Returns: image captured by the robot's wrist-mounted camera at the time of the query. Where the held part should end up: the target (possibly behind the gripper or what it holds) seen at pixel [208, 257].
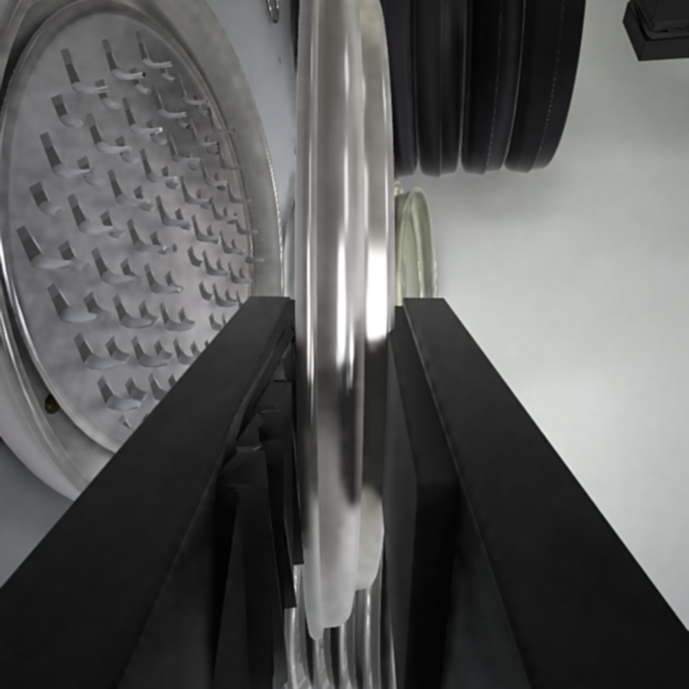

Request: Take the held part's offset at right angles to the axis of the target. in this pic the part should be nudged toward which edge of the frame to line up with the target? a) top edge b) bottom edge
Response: a

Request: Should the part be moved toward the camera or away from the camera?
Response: away from the camera

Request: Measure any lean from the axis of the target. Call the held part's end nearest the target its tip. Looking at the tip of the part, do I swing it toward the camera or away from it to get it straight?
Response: Away
